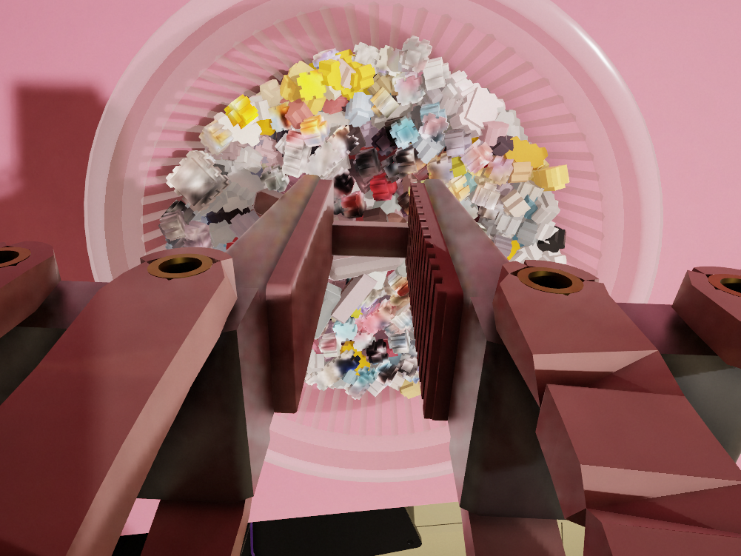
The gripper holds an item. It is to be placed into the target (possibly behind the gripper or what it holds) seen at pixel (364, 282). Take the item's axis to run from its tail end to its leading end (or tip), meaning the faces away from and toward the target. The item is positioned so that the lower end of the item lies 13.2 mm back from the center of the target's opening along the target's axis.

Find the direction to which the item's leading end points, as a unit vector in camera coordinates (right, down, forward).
[0.03, -0.31, 0.95]
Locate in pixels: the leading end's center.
x=369, y=236
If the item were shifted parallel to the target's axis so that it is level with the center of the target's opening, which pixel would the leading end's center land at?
x=371, y=219
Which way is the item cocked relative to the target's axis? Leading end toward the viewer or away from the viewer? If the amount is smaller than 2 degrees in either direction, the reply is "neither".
Away
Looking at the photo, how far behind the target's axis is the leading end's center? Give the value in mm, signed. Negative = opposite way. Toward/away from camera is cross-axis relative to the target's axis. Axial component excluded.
-19.0
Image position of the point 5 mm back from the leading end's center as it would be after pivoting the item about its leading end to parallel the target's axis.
x=368, y=244
